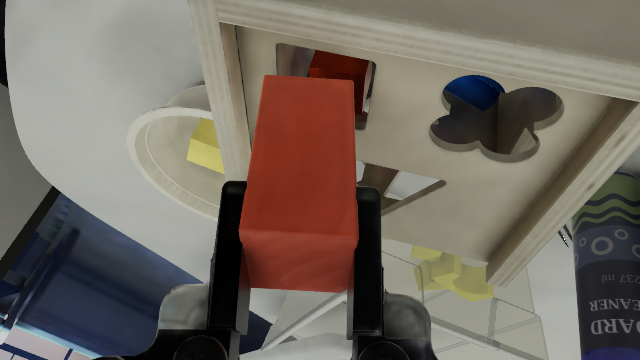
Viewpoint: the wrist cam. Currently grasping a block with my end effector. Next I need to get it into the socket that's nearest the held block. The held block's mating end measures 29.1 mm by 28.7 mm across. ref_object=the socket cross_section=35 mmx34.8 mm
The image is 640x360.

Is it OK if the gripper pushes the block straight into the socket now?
No. Tilt the block's rear end 11° left and 8° away from the camera, pivoting on its leading end. Move the block 2.8 mm right and 2.2 mm away from the camera. Then guide it straight in.
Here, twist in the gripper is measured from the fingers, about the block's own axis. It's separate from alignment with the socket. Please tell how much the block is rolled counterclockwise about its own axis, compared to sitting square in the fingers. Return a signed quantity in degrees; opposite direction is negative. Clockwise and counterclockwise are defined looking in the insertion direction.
-1
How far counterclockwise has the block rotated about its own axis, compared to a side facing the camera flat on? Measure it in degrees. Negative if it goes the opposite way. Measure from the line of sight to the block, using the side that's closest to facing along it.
+1
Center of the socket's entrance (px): (323, 89)
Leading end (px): (307, 110)
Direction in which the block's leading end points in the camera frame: [0.03, -0.76, 0.64]
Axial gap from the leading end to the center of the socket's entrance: 13.7 mm
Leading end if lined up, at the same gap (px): (314, 117)
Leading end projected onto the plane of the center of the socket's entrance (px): (317, 83)
